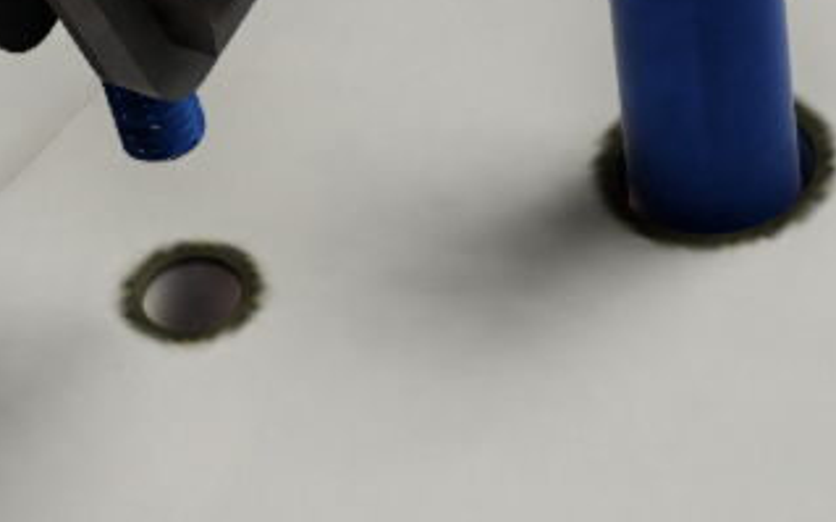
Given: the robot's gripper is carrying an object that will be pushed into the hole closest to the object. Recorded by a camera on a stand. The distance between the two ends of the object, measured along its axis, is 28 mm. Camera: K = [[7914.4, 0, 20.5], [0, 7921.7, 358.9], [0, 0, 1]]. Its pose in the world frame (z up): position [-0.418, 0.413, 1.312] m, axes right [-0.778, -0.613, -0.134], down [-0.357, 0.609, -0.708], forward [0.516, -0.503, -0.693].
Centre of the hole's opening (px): [191, 292]
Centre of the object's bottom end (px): [164, 135]
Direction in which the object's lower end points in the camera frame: [0.23, 0.69, 0.68]
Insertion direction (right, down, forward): [0.13, 0.71, 0.69]
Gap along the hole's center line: 17.7 mm
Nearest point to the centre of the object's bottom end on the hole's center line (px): [167, 148]
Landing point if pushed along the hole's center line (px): [189, 279]
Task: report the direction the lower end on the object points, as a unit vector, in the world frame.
[-0.08, -0.07, -0.99]
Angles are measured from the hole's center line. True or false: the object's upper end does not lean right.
true
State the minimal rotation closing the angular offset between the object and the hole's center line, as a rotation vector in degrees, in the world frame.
[4, -4, 0]
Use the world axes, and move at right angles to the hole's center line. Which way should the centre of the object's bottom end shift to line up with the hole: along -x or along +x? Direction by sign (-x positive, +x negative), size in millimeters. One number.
1.2
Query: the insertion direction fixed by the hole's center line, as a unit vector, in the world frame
[0.00, 0.00, -1.00]
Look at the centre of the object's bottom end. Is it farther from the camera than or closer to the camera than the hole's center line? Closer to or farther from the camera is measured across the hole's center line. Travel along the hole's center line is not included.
Farther
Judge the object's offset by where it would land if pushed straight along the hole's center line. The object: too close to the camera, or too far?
Too far
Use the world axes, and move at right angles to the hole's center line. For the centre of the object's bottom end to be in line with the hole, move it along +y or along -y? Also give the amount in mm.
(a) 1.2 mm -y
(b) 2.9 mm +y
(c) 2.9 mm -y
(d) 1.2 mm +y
d
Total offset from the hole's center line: 1.7 mm
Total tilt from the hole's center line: 6 degrees
